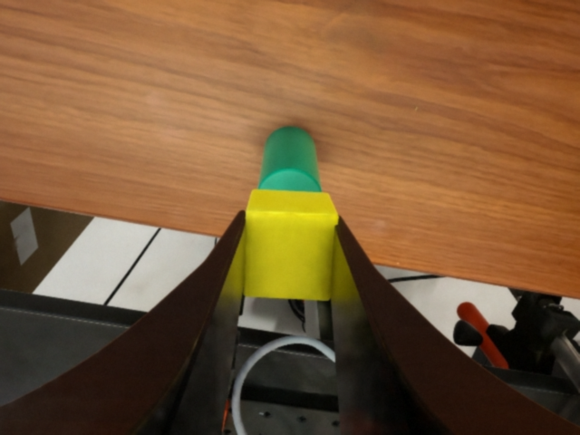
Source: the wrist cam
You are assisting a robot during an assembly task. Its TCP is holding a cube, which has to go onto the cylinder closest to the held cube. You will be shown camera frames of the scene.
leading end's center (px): (288, 228)
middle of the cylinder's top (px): (289, 199)
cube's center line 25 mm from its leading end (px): (288, 253)
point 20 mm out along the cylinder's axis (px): (289, 222)
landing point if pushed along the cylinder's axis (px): (288, 194)
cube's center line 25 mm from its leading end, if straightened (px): (287, 267)

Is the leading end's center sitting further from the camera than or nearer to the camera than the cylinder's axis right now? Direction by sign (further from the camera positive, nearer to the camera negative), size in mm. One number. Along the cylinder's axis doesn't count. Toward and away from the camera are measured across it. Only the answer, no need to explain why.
-2.4

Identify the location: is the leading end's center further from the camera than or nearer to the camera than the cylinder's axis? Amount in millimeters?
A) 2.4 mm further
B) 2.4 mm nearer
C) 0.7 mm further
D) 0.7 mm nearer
B

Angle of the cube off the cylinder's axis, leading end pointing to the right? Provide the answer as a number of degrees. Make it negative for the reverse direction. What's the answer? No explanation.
0

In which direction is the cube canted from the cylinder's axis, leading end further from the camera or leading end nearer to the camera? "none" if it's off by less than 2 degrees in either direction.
further

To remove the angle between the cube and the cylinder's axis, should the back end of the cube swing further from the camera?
yes
